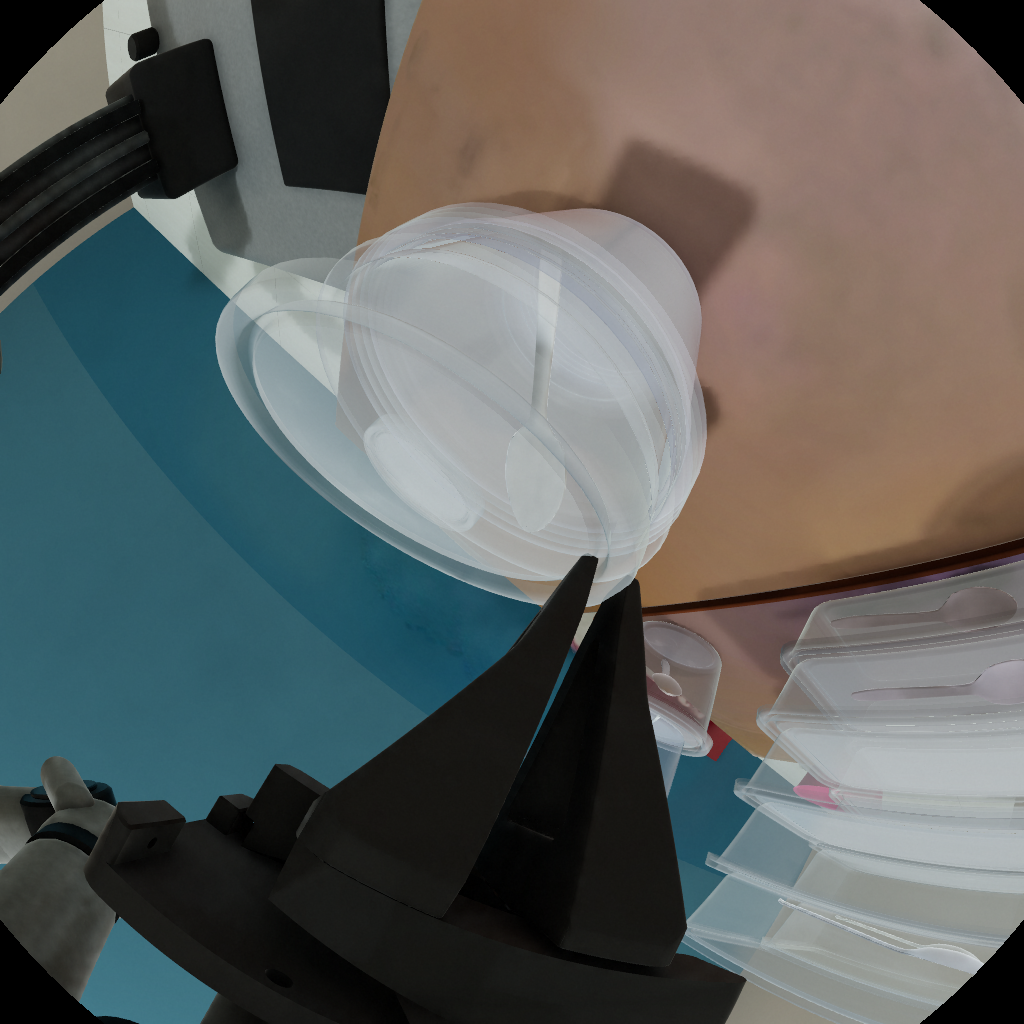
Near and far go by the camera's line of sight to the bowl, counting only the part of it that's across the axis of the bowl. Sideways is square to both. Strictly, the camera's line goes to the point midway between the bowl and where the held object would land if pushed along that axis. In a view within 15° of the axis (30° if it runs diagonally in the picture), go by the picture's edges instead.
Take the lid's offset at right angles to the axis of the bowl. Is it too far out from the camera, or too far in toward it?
Too far in toward the camera, 2.1 mm.
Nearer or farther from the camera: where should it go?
farther
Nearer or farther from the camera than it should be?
nearer
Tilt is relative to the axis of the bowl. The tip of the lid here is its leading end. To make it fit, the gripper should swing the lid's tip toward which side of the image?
Right
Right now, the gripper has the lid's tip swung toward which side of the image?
Left
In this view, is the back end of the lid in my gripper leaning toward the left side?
No
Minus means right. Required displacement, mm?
-5.3 mm
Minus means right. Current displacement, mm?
5.3 mm
